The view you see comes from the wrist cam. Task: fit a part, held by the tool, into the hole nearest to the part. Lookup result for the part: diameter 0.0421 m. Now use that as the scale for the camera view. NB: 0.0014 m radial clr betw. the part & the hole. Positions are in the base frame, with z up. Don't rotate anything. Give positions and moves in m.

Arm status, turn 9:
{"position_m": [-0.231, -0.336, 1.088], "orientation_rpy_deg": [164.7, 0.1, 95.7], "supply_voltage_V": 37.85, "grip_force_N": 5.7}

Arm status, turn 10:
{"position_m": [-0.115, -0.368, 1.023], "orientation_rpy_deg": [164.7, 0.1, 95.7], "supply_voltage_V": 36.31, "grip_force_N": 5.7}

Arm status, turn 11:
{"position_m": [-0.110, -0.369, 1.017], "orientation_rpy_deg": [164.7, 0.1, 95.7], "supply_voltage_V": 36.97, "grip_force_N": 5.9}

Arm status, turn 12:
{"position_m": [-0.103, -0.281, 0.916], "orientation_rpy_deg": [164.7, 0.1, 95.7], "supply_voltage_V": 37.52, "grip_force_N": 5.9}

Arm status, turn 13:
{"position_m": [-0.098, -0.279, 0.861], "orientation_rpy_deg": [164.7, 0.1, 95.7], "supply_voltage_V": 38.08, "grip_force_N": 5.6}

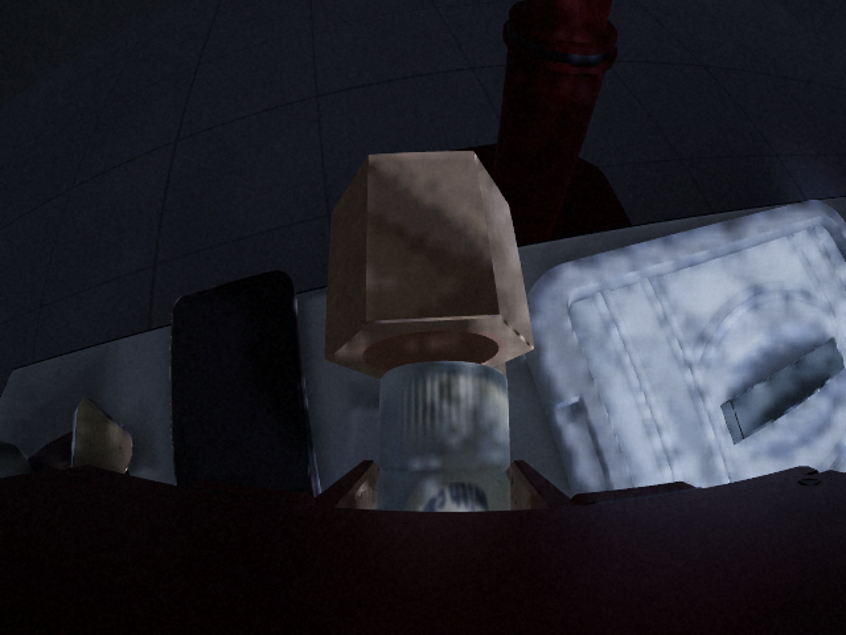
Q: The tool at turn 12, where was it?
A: [-0.103, -0.281, 0.916]
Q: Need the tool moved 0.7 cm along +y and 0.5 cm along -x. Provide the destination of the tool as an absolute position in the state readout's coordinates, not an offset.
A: [-0.103, -0.272, 0.861]
